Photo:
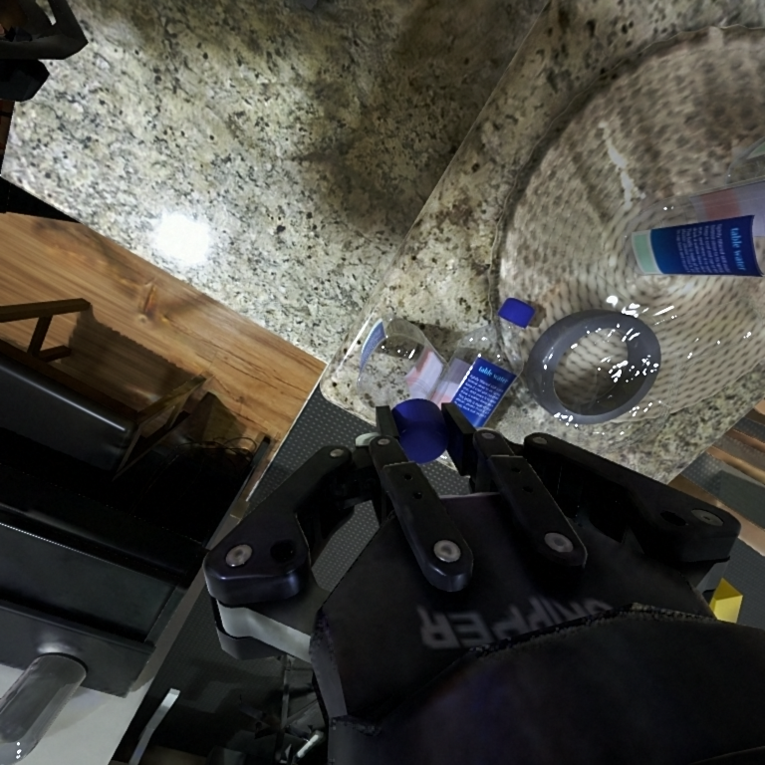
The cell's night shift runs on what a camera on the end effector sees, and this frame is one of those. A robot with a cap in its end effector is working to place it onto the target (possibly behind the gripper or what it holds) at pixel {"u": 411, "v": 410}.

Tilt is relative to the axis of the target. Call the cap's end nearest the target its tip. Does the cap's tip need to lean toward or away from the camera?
It needs to lean away from the camera.
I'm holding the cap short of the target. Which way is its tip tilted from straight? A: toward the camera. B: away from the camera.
A
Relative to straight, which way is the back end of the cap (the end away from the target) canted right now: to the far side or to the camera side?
Far side
